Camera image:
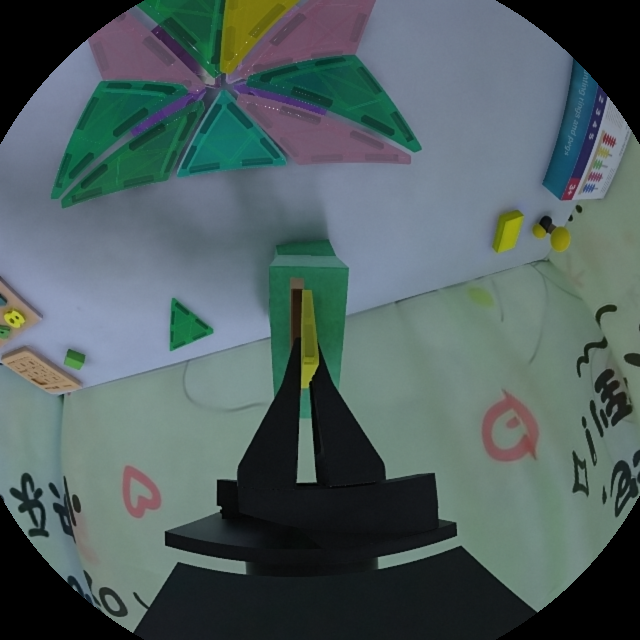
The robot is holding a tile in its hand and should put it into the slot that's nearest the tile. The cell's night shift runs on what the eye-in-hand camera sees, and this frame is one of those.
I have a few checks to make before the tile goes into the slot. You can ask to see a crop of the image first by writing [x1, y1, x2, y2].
[140, 240, 390, 490]
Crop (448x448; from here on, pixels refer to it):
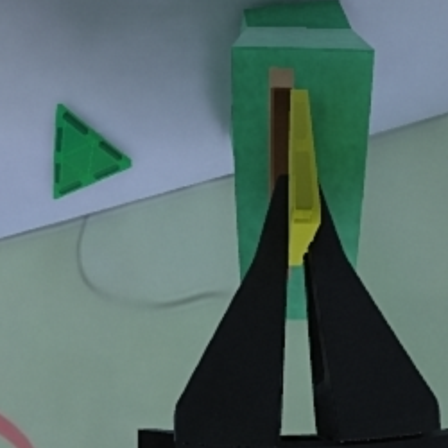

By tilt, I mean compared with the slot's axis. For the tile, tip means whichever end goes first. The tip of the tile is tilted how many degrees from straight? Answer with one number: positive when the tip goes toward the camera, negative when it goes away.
+4°

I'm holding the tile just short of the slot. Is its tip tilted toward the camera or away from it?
Toward the camera.

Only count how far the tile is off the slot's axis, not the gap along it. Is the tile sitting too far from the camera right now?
No

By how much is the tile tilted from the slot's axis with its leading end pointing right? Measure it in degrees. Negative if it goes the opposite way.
0

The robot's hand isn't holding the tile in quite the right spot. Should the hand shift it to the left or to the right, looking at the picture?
It should shift it to the left.

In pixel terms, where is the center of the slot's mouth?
[280, 185]

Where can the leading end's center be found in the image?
[296, 184]

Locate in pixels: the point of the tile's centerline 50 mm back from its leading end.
[299, 279]

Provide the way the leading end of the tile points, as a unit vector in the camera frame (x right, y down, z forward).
[-0.06, -0.42, 0.90]

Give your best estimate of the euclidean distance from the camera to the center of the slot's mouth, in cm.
16.4 cm

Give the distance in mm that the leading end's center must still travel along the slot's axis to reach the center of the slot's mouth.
3.1 mm

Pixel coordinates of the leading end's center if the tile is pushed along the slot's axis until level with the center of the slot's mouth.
[296, 180]
